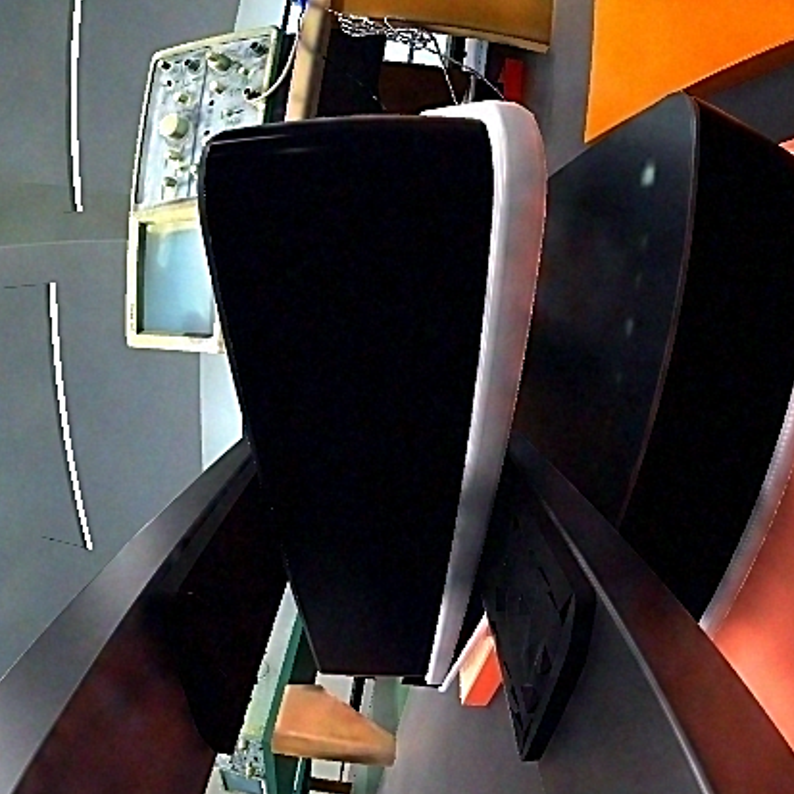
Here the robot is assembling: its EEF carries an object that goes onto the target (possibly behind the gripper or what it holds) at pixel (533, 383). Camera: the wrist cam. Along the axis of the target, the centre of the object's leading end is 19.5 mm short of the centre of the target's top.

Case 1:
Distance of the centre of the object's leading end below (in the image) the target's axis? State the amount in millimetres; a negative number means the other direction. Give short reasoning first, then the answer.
Leading end at [452, 367], target at [533, 383]
Gap along the axis ≈ 19.5 mm
Pushed straight on, it lands at [532, 382]
Its miss has a component of 1.0 px up in the image
Scale that way ≈ 4.25 px/mm
Offset = 1.0 / 4.25 = 0.2 mm
So: -0.2
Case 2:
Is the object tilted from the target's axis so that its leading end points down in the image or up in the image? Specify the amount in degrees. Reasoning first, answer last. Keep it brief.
Leading end at [452, 367]
30 mm back along its center line: [320, 367]
If it were straight, that would be at [321, 349]
The difference has a component of 18.5 px down in the image
At about 4.34 px/mm, that's 18.5 / 4.34 = 4.3 mm
Its rear end leans asin(4.3 / 30) = 8° that way, so its leading end points up in the image
So: Up, 8°
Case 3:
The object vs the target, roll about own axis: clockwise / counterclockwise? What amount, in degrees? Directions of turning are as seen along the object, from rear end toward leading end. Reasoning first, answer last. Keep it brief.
Across its leading end, its midline runs from [436, 526] to [465, 110]
Matched to the target, that would run from [441, 576] to [450, 128]
So it's rolled about 22° clockwise
So: Clockwise, 22°
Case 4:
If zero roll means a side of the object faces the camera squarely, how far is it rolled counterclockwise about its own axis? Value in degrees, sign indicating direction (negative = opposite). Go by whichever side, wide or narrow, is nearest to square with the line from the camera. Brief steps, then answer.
Across its leading end, its midline runs from [436, 526] to [465, 110]
Square to the camera, that would run from [444, 592] to [446, 141]
So it's rolled about 31° clockwise
So: -31
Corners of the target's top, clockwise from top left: [515, 200], [695, 71], [518, 736], [461, 499]
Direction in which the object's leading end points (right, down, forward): [1.00, 0.00, -0.04]
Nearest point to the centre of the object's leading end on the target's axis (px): [452, 368]
